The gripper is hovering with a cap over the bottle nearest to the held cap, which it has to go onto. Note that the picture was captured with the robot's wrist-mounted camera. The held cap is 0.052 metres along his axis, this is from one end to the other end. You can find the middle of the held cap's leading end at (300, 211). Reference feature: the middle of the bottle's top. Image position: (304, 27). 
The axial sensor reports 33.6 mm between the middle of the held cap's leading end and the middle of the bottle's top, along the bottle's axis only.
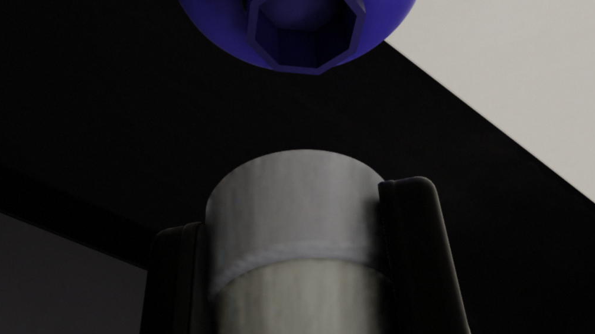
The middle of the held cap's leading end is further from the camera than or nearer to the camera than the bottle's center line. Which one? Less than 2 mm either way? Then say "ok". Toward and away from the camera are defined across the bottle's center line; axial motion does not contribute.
further

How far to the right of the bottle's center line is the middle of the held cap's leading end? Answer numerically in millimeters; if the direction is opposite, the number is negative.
-3

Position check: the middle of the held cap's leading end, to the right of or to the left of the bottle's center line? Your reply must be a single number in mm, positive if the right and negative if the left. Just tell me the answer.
-3

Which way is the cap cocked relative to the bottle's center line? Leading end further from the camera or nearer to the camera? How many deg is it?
2.8 degrees nearer

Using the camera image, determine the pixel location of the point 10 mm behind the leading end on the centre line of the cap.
(304, 274)

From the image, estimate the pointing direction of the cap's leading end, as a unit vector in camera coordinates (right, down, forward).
[-0.05, -0.75, 0.66]

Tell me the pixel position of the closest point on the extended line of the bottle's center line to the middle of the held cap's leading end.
(318, 178)
